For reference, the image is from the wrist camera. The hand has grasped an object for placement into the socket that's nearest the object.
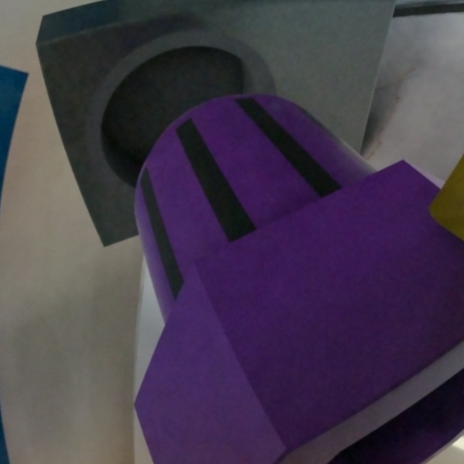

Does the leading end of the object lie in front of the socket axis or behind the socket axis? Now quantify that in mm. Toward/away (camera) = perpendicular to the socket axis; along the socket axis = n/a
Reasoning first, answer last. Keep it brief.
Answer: Leading end at (230, 180), socket at (185, 127)
Gap along the axis ≈ 30.4 mm
Pushed straight in, it lands at (197, 118)
Its miss has a component of 1.8 px toward the viewer
Scale that way ≈ 2.57 px/mm
Offset = 1.8 / 2.57 = 0.7 mm
Answer: in front, 0.7 mm
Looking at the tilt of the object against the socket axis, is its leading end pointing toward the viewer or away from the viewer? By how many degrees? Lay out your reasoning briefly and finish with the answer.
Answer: If it were straight, the object would be seen about 46° from end-on
It's seen about 36° from end-on
Its rear end leans 46 - 36 = 10° toward the viewer, so its leading end points away from the viewer
Answer: away, 10°
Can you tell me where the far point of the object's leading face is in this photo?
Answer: (261, 237)
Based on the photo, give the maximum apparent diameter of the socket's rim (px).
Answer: 172 px
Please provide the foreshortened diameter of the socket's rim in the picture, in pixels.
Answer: 137 px
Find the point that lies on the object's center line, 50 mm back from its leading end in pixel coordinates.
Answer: (326, 325)
